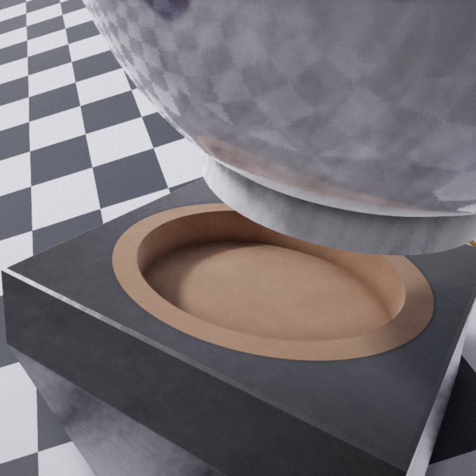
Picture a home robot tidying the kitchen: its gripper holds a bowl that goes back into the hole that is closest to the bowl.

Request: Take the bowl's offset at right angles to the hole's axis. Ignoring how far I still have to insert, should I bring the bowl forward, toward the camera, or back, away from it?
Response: I should bring it back.
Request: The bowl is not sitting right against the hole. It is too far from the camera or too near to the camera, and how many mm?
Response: Too near to the camera, by 24.5 mm.
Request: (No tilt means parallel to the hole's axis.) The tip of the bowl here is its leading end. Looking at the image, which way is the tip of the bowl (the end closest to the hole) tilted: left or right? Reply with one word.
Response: left
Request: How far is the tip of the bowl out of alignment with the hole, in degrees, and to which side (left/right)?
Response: 2 degrees, left
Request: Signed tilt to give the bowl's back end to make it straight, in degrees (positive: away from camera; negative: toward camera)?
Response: +7°
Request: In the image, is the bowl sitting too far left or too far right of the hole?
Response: Right
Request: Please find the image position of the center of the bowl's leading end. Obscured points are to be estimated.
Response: (337, 179)
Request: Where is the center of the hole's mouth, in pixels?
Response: (266, 261)
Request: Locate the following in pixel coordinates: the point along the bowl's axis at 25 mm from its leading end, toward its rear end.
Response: (373, 42)
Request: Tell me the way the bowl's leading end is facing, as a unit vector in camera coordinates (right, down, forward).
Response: [-0.06, 0.84, 0.54]
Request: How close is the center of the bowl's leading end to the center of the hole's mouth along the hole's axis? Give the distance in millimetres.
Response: 32.4 mm
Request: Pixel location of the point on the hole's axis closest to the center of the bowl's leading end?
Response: (287, 139)
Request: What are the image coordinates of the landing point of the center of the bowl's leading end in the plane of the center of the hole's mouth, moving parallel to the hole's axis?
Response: (307, 322)
